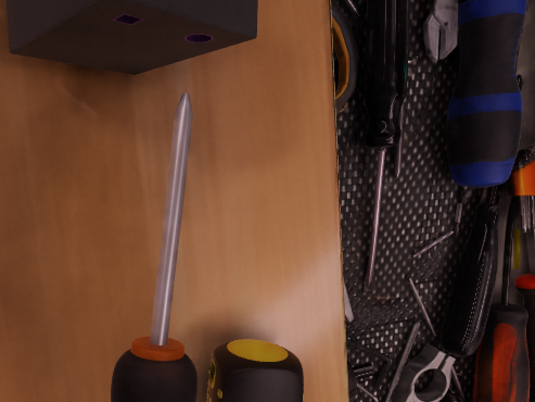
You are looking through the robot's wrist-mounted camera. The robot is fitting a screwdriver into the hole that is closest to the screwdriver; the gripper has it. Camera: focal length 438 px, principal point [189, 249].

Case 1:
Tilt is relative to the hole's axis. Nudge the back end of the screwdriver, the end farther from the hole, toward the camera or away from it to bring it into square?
Away from it
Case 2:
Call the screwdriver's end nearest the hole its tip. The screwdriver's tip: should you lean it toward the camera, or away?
toward
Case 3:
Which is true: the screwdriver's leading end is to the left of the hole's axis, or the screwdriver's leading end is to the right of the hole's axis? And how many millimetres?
left, 3 mm
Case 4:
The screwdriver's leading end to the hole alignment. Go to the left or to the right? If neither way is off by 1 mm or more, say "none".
right
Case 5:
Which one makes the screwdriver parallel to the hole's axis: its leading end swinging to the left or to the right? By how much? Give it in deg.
left, 5.9 degrees
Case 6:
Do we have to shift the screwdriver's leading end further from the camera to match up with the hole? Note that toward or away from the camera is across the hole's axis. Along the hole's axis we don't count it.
yes
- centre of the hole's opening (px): [198, 38]
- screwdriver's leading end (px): [185, 94]
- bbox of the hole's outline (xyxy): [186, 34, 211, 42]
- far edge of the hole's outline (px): [198, 42]
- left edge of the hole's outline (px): [186, 38]
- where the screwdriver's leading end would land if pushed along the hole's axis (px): [186, 31]
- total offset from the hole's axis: 6 mm
